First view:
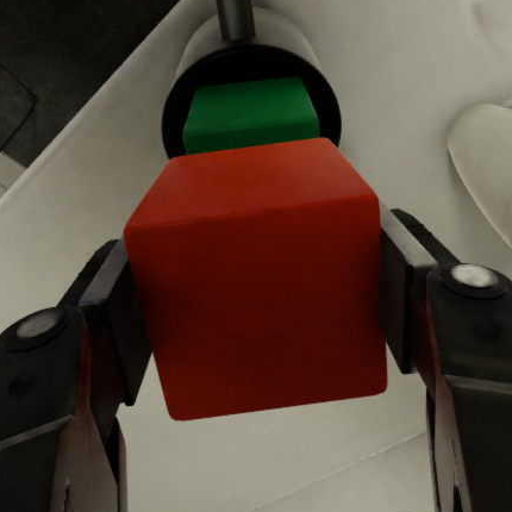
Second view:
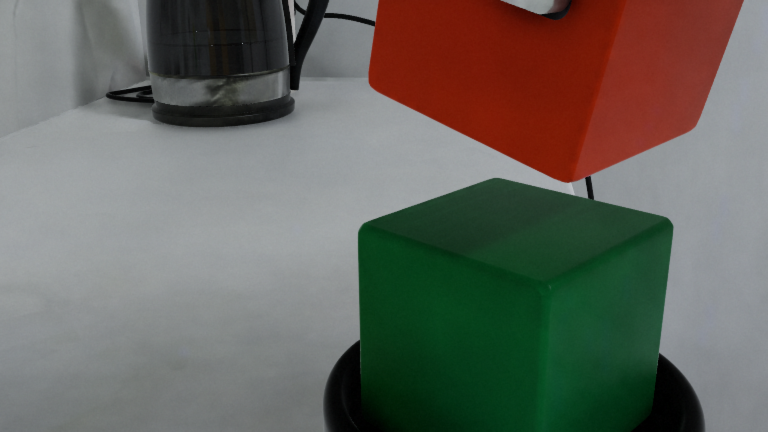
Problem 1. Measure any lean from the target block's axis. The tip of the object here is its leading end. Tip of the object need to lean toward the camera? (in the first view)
Yes
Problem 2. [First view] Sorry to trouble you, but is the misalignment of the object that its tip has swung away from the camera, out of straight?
Yes
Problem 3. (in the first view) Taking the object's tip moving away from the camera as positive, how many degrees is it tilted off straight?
14°
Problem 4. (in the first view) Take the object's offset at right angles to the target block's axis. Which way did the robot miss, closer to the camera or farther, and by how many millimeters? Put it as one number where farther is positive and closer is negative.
-3.2 mm
